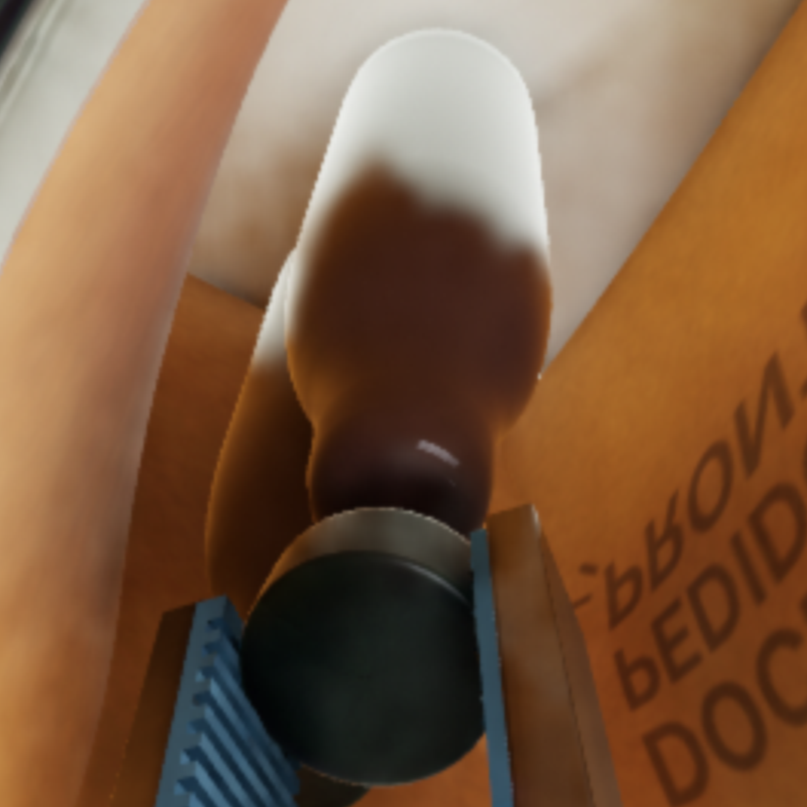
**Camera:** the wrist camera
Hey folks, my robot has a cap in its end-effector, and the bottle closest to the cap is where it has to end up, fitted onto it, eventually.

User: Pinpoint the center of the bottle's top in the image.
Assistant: (397,518)
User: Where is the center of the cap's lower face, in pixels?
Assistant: (385,619)
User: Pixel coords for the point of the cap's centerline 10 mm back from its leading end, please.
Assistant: (374,656)
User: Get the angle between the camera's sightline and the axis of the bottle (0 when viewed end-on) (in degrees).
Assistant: 36.2
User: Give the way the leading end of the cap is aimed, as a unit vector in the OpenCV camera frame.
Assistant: [0.11, -0.36, 0.93]
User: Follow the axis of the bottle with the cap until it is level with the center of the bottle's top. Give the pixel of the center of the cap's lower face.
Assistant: (394,536)
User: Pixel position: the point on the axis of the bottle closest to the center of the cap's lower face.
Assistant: (389,600)
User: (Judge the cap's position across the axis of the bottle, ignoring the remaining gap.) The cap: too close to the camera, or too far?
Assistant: Too far
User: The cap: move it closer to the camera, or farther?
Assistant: Closer
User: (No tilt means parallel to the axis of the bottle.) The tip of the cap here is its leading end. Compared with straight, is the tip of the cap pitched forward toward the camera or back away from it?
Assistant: The tip is pitched back away from the camera.
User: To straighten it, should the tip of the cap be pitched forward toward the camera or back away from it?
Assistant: The tip should be pitched forward toward the camera.
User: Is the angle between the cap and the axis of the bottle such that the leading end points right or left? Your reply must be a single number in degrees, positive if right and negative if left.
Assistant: 5.5
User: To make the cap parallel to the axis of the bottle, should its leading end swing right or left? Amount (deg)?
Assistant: 5.5 deg left
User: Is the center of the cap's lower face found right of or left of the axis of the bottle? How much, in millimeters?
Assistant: 0.2 mm left
